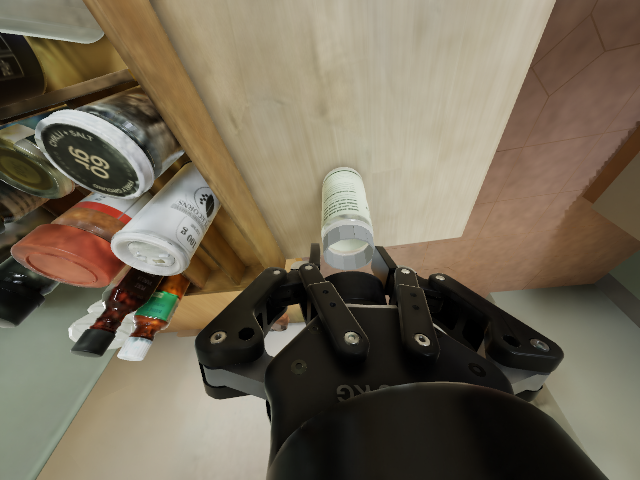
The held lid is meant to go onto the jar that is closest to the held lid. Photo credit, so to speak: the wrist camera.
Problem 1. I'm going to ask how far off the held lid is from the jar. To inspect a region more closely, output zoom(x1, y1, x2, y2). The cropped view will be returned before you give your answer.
zoom(300, 200, 410, 310)
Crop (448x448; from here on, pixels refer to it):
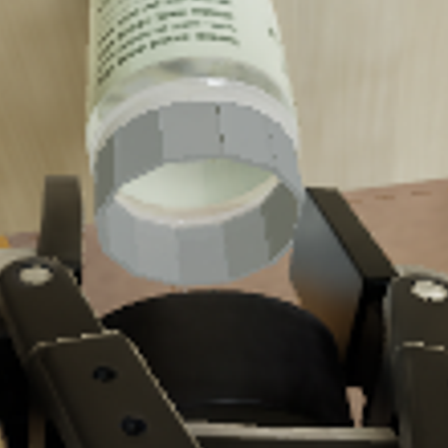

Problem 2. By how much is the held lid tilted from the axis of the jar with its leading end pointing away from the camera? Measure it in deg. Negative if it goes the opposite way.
0

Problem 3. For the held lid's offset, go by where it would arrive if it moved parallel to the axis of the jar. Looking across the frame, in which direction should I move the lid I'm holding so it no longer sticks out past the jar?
To the right.

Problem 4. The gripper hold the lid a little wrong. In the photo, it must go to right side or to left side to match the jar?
Right side

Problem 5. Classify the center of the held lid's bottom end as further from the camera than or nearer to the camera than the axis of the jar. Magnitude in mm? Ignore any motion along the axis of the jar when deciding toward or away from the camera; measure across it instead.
further, 0.5 mm
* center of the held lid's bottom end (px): (198, 366)
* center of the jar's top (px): (200, 225)
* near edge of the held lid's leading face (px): (189, 289)
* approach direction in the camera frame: [0.01, -0.73, 0.68]
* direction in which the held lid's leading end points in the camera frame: [0.00, -0.73, 0.68]
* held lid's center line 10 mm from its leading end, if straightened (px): (203, 419)
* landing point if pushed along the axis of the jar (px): (185, 228)
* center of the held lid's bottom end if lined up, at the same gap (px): (215, 364)
